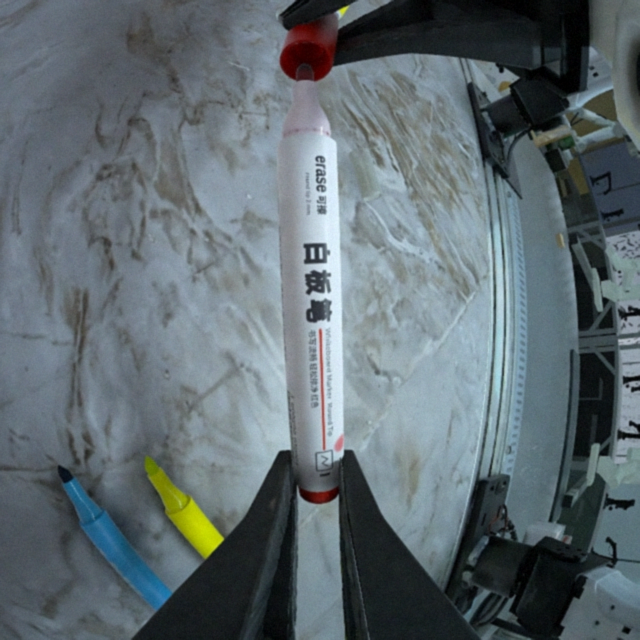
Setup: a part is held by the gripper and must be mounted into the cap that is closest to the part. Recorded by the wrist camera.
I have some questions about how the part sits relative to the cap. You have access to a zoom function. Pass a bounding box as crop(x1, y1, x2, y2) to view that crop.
crop(200, 10, 350, 160)
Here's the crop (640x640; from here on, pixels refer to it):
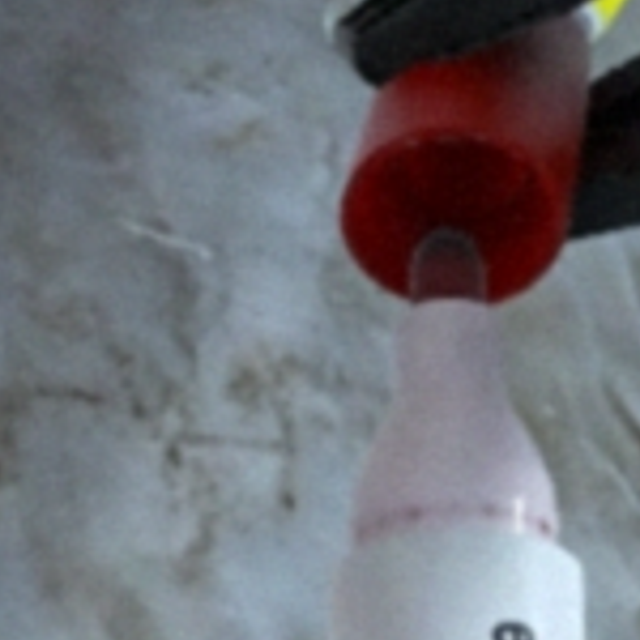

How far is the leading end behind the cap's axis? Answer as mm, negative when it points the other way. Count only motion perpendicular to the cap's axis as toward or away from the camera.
0

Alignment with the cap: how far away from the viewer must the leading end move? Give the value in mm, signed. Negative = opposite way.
0

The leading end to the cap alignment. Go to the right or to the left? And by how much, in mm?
0 mm

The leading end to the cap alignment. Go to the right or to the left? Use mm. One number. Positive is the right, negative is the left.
0

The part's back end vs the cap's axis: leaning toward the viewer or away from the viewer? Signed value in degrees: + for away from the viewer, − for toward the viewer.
27

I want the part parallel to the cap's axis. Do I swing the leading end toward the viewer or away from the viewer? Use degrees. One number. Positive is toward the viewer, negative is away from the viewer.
-27

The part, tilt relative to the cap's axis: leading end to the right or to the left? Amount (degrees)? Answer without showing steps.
left, 10°

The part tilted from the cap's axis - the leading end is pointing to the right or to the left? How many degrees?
left, 10°

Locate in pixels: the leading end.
(446, 232)

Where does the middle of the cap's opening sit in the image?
(452, 222)

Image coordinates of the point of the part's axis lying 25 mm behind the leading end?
(453, 551)

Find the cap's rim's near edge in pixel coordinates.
(471, 141)

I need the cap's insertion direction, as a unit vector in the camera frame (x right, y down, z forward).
[0.06, -0.95, 0.29]

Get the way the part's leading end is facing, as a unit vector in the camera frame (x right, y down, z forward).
[-0.03, -0.98, -0.20]
